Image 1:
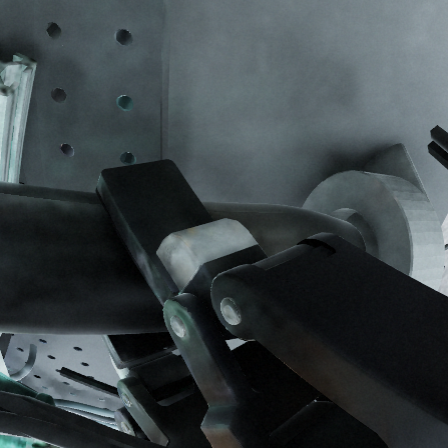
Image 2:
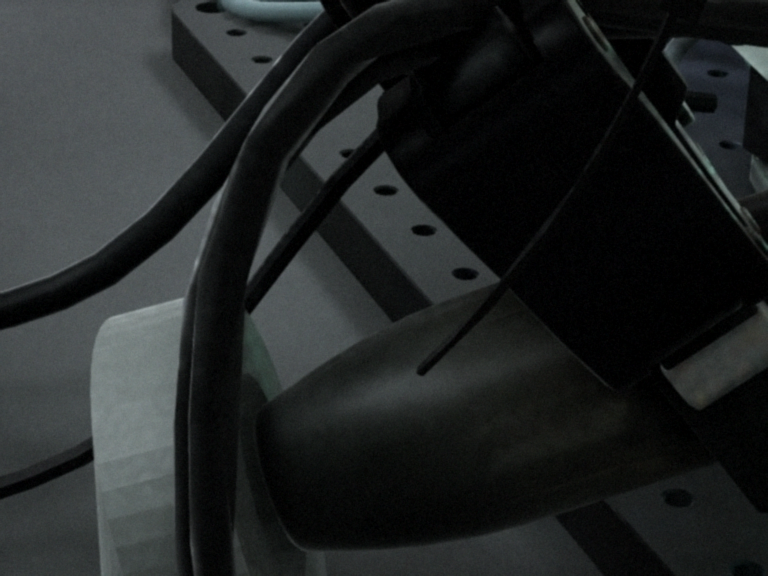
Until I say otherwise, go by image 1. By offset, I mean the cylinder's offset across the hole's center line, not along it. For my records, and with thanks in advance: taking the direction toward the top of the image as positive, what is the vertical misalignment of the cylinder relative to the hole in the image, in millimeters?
+0.7 mm

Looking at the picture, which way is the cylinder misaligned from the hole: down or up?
Up

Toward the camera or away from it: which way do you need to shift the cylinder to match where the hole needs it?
Away

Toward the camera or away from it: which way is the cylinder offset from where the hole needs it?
Toward

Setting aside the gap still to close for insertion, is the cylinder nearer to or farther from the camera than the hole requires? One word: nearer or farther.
nearer

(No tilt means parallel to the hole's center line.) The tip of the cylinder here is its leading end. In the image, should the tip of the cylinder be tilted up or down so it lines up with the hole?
down

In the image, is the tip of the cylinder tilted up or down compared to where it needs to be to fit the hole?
up

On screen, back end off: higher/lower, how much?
Lower, 4°
